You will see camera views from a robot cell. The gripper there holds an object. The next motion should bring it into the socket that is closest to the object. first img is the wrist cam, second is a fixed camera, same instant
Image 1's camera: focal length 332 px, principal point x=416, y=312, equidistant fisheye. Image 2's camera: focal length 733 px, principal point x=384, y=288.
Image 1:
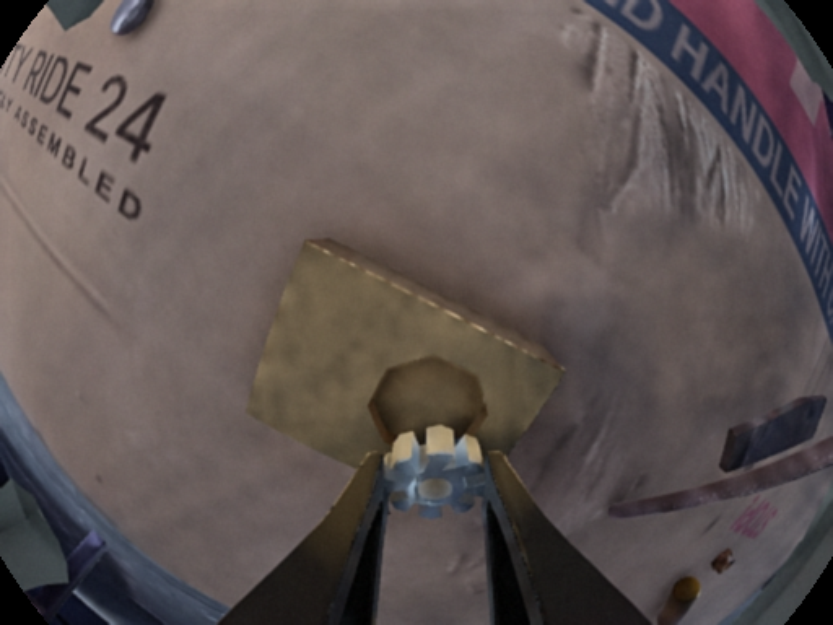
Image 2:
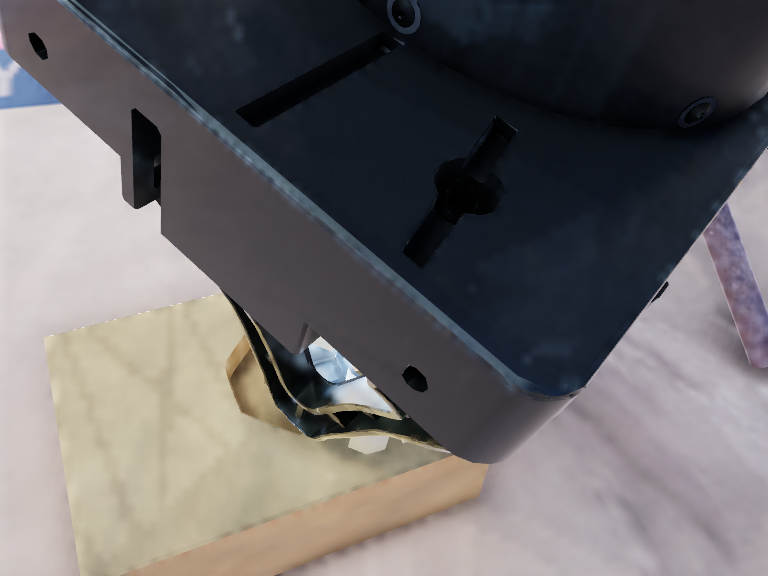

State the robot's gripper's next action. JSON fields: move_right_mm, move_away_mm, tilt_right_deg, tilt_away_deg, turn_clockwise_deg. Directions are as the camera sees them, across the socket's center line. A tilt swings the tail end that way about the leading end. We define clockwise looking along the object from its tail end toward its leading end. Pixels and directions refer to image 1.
{"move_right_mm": -1.8, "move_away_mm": -17.1, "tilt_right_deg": 0, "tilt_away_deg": -6, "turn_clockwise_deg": 0}
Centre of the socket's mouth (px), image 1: x=428, y=411
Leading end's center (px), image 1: x=434, y=462
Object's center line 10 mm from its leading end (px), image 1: x=435, y=485
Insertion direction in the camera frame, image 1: [0.03, -0.23, 0.97]
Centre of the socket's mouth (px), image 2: x=304, y=366
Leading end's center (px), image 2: x=366, y=389
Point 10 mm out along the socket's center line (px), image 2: x=303, y=339
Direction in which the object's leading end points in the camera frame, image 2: [-0.15, 0.65, 0.75]
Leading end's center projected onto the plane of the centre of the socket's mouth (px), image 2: x=365, y=400
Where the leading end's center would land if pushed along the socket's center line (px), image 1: x=434, y=454
